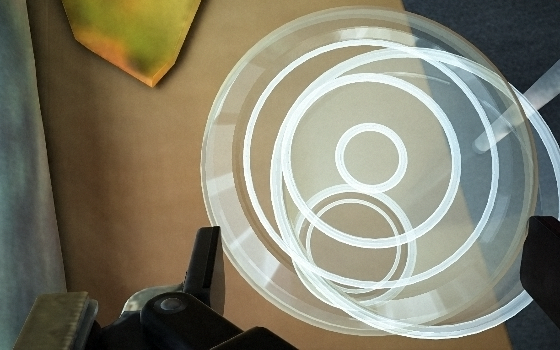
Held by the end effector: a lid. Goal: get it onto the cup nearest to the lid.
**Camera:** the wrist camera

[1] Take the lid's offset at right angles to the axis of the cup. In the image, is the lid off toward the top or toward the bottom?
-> Top
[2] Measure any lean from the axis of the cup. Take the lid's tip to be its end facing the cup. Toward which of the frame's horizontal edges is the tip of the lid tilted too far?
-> Toward the top edge
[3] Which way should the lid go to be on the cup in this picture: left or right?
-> right
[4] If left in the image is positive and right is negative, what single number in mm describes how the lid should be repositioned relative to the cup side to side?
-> -18.7 mm
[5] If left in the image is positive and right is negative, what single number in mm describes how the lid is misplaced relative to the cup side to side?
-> +18.7 mm
